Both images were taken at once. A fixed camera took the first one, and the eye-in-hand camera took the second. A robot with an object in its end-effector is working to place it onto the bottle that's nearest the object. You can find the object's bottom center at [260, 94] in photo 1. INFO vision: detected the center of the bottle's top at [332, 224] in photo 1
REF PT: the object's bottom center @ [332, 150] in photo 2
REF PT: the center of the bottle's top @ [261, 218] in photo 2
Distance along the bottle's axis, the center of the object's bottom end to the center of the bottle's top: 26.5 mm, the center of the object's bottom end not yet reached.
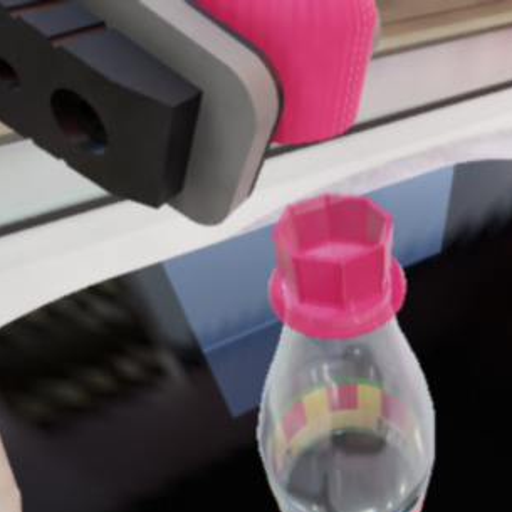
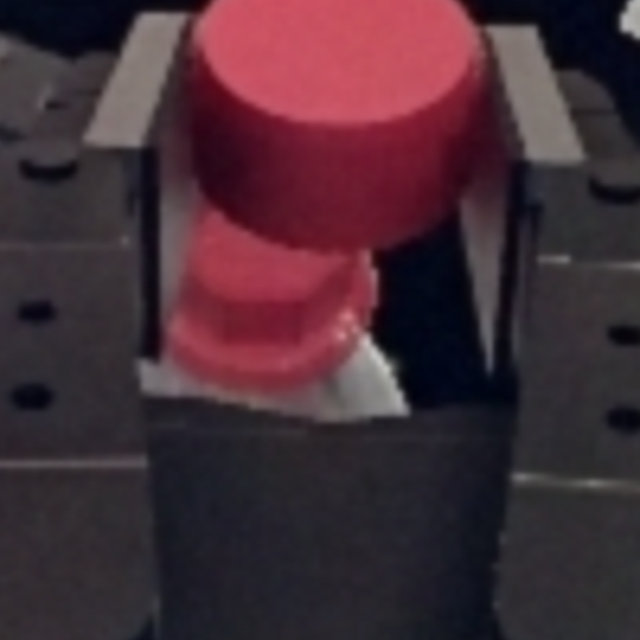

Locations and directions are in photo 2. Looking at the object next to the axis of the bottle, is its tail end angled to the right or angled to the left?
left
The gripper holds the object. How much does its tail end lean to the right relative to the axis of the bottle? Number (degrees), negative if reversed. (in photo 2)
-4
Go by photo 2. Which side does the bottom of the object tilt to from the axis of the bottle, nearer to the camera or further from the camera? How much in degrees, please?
11° nearer
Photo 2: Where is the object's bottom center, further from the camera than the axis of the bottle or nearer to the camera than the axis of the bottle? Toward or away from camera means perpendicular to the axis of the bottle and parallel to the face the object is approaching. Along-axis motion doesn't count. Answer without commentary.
nearer
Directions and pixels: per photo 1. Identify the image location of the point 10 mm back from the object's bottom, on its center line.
[261, 15]
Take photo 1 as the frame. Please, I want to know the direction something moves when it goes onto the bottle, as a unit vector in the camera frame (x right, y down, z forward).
[0.04, 0.67, 0.74]
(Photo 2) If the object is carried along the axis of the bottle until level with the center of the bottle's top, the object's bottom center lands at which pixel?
[314, 274]
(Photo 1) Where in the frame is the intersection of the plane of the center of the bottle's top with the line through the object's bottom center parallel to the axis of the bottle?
[285, 237]
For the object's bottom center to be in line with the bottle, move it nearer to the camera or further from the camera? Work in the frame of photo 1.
further
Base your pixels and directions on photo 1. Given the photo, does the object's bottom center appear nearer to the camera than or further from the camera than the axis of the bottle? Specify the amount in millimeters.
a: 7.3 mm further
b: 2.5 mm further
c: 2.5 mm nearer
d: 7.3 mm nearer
c
